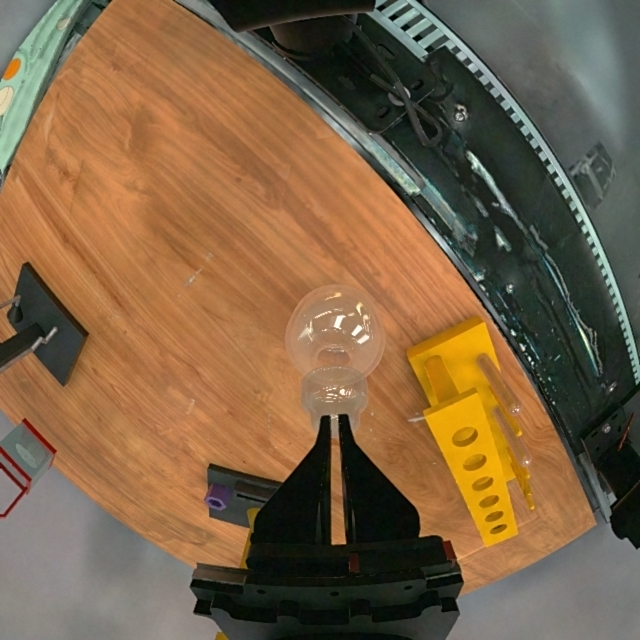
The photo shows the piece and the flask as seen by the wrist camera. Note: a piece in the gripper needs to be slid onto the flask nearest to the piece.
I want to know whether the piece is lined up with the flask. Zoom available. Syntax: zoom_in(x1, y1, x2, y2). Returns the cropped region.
zoom_in(270, 300, 430, 460)
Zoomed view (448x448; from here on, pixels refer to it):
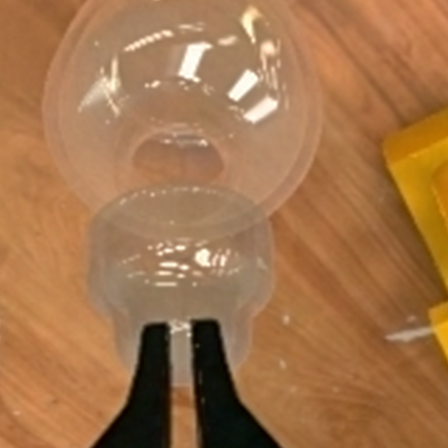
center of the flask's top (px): (176, 175)
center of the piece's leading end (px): (178, 236)
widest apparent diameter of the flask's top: 125 px
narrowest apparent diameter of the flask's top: 107 px
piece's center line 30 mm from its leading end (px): (184, 364)
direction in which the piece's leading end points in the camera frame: [-0.01, -0.70, 0.72]
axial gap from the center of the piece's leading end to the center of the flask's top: 26.4 mm
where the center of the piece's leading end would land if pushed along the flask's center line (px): (183, 174)
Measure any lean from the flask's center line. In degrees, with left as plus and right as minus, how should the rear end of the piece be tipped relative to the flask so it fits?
+6°
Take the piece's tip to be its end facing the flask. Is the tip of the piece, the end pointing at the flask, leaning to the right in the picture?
No
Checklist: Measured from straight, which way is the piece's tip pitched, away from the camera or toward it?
The tip is pitched 22° toward the camera.
